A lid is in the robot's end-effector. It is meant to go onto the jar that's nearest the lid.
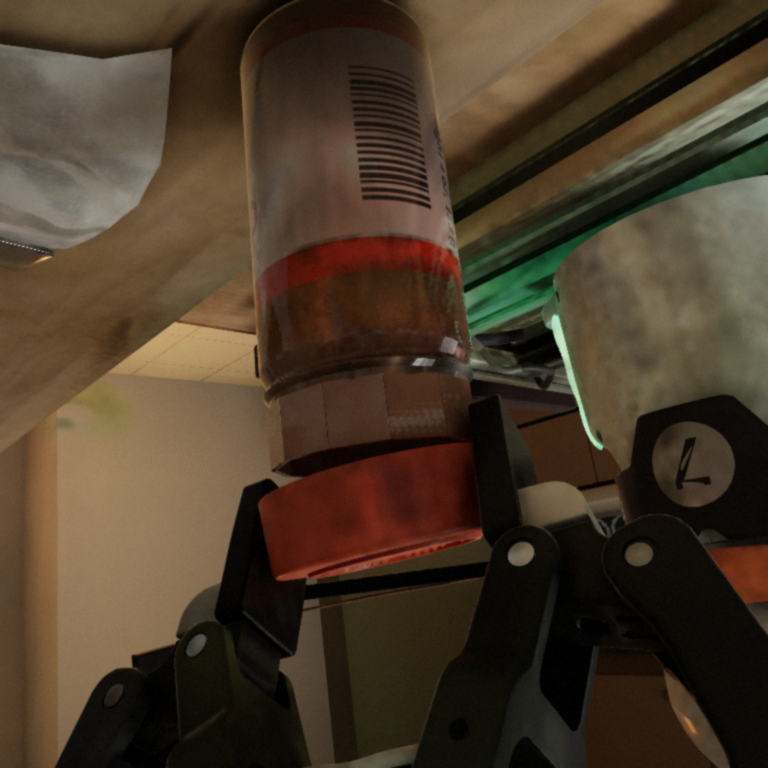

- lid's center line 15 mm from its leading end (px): (394, 542)
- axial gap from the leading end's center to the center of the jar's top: 0.0050 m
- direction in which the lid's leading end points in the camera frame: [-0.23, -0.93, 0.28]

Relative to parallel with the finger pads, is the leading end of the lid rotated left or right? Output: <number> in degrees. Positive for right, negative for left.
2
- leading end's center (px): (379, 478)

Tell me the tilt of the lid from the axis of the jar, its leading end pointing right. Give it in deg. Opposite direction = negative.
-6

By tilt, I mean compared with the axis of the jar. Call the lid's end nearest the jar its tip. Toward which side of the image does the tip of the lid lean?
Left
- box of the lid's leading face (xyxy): [258, 441, 497, 509]
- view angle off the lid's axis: 81°
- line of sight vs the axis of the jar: 81°

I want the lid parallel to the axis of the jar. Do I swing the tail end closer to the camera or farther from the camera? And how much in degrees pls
farther, 2°

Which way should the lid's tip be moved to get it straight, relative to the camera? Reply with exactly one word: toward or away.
toward
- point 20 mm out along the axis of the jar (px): (388, 544)
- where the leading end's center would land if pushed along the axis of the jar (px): (376, 457)
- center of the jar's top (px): (377, 459)

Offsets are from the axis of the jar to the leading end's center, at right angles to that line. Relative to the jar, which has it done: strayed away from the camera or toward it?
toward

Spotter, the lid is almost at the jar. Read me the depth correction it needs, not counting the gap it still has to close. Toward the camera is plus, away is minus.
-3.8 mm
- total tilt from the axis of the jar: 6°
